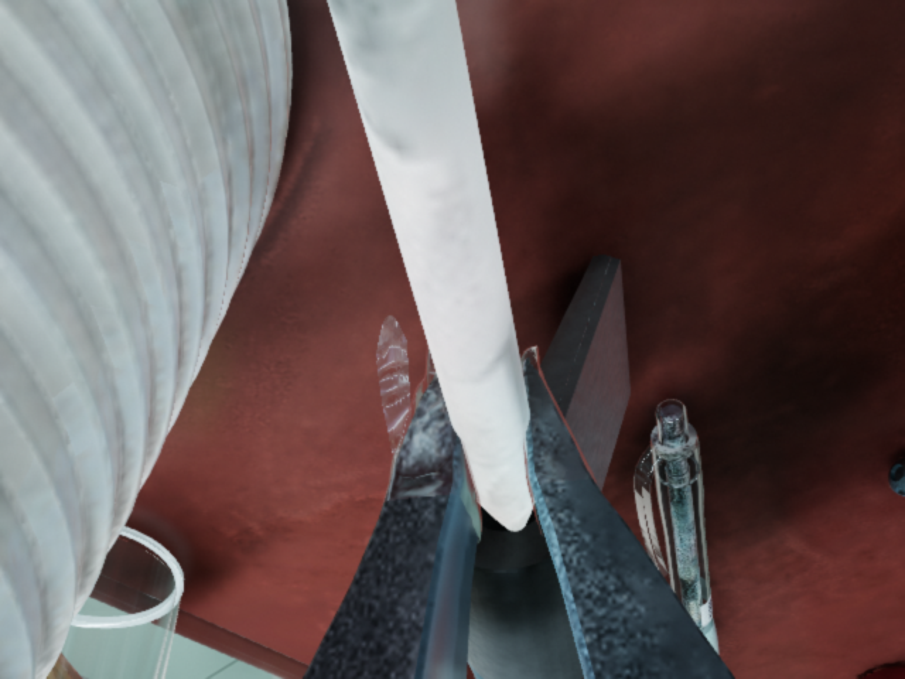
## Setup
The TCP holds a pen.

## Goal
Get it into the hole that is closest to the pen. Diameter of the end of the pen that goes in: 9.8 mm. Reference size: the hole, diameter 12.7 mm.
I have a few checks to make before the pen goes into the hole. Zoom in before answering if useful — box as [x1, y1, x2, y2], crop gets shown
[370, 360, 670, 660]
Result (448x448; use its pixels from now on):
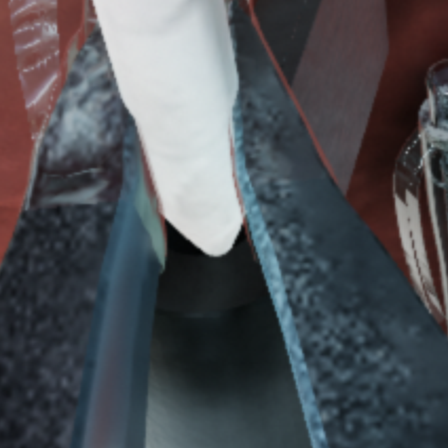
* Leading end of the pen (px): [216, 239]
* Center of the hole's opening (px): [203, 203]
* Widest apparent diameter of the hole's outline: 126 px
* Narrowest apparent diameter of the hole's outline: 100 px
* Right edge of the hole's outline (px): [264, 190]
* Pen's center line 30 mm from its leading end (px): [176, 73]
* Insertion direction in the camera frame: [0.17, 0.70, 0.69]
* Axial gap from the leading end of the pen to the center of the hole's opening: 2 mm
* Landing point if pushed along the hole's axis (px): [219, 253]
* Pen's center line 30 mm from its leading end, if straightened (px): [171, 32]
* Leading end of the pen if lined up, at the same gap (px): [200, 189]
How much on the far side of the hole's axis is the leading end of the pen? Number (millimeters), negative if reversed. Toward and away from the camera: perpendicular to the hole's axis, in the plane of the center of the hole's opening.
-6
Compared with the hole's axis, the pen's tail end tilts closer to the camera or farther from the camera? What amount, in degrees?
Closer, 9°
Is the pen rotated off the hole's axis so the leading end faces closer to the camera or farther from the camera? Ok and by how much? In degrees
Farther, 9°
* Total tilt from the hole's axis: 9°
